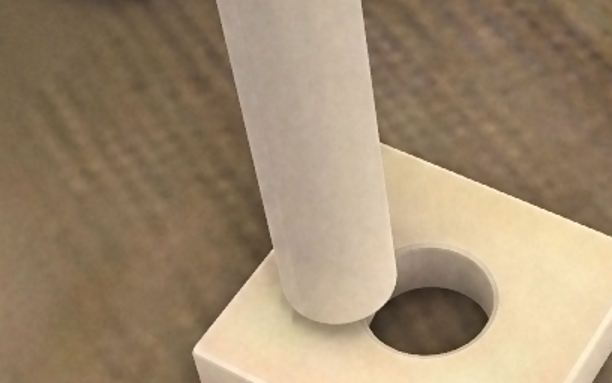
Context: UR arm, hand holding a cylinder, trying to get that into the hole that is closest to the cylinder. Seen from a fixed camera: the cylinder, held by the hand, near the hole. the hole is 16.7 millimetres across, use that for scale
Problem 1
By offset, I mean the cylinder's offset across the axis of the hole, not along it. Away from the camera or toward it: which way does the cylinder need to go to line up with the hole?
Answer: toward

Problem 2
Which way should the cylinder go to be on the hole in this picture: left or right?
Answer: right

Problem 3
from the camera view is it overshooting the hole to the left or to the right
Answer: to the left

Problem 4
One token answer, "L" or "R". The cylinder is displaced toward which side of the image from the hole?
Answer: L
